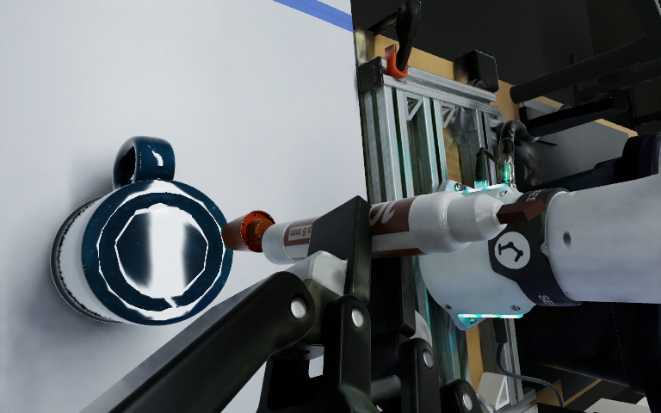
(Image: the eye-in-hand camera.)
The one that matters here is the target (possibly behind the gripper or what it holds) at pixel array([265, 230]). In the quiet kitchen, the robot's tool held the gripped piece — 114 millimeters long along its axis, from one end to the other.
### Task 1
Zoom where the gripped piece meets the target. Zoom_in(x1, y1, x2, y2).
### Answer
zoom_in(220, 200, 320, 300)
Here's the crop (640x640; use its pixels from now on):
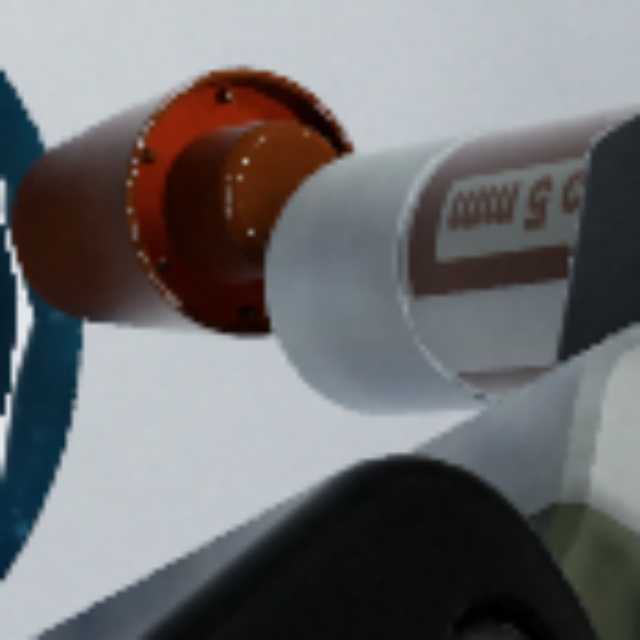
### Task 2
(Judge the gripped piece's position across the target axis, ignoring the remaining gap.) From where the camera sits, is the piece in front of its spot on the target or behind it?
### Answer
behind
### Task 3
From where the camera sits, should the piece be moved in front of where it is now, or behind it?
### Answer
in front
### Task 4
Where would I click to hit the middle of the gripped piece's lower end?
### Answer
(378, 283)
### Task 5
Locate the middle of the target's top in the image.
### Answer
(292, 194)
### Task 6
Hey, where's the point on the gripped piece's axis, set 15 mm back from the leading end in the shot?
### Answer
(503, 267)
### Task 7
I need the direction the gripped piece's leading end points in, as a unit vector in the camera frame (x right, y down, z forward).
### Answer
[-0.63, 0.14, 0.77]
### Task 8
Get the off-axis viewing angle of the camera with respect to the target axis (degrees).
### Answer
32°
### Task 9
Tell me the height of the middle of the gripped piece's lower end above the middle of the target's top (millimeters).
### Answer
1.4 mm
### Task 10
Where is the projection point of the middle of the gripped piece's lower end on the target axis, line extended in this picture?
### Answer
(302, 192)
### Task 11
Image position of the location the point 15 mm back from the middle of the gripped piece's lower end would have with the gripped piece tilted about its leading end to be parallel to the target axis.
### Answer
(506, 267)
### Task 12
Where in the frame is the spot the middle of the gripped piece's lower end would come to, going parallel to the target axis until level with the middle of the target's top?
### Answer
(367, 285)
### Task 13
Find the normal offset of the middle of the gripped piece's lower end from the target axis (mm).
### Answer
8.5 mm
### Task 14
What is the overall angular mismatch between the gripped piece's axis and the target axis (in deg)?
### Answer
1°
